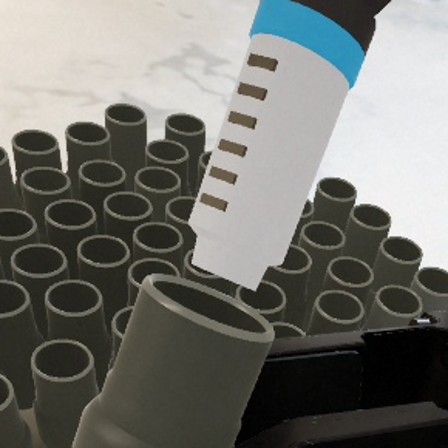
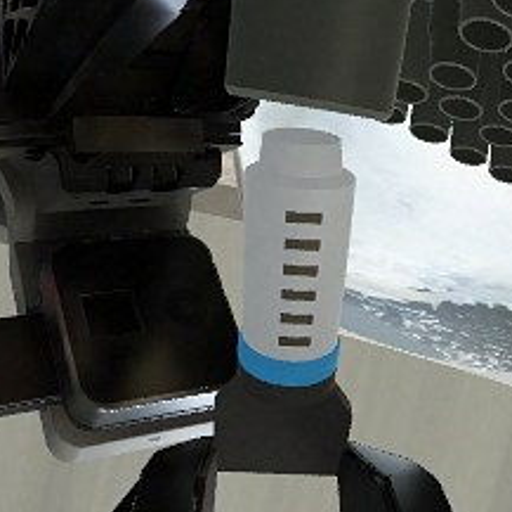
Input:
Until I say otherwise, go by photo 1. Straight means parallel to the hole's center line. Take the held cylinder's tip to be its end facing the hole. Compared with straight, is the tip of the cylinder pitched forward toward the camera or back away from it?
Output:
The tip is pitched forward toward the camera.
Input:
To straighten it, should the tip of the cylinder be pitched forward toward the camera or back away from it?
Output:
The tip should be pitched back away from the camera.
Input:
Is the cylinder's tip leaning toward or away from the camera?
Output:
It's leaning toward the camera.
